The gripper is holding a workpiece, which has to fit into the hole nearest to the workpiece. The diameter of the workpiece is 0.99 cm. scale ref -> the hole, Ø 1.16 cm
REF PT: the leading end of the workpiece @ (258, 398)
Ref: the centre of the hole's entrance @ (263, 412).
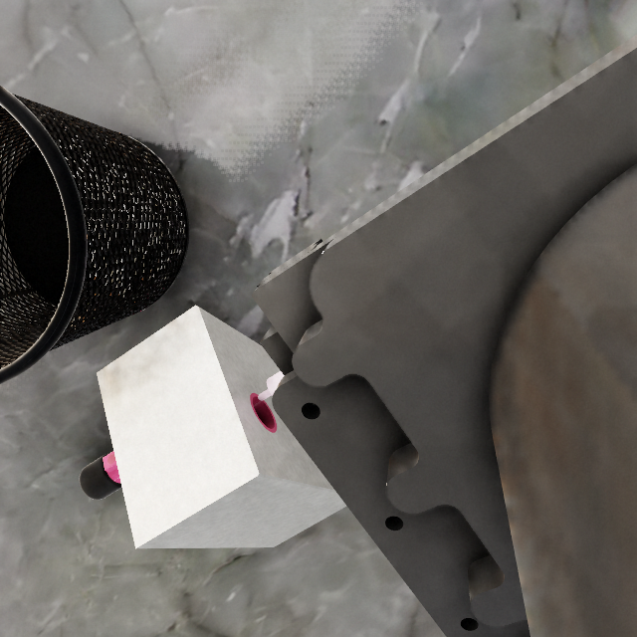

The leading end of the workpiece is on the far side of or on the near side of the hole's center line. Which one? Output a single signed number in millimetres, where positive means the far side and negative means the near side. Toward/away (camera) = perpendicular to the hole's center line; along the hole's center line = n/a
-0.5
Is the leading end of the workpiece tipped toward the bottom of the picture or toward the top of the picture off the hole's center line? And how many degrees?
1 deg up
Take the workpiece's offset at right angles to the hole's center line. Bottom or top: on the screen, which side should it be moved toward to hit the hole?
bottom
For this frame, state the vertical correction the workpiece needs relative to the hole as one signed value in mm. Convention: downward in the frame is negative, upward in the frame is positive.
-4.5 mm
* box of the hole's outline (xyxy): [252, 396, 274, 429]
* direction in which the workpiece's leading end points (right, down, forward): [-0.82, 0.51, 0.27]
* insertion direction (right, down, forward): [-0.83, 0.53, 0.18]
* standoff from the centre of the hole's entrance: 1.2 mm
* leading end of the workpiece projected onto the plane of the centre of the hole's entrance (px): (255, 400)
